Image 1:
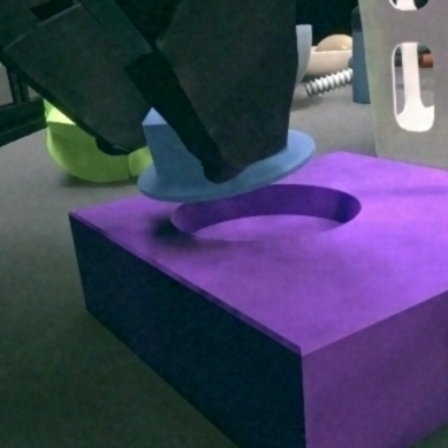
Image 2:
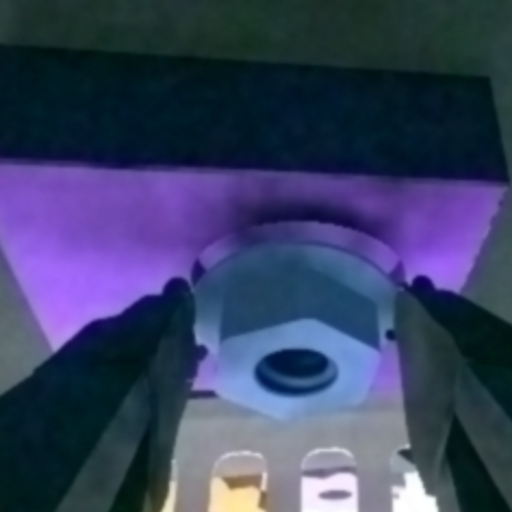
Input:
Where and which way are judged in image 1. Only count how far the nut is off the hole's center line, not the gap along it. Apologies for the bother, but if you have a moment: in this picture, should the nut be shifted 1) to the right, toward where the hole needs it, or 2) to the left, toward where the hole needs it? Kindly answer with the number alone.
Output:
1
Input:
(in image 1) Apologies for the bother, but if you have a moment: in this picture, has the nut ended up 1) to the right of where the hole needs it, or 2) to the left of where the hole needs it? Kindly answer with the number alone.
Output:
2
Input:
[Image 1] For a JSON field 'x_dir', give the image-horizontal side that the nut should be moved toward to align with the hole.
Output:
right
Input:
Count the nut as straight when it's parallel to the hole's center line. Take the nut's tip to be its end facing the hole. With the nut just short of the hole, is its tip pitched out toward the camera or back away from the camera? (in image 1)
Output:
Back away from the camera
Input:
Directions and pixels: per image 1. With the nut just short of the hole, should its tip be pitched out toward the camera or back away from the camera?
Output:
Out toward the camera
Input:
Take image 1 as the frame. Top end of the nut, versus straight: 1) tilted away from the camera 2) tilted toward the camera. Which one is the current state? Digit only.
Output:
2
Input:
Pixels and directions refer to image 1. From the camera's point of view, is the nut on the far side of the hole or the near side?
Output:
The near side
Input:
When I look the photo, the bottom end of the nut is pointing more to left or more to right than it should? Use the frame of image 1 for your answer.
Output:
right
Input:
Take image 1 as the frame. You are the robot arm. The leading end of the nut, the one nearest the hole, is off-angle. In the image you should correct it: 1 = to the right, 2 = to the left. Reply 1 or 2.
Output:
2
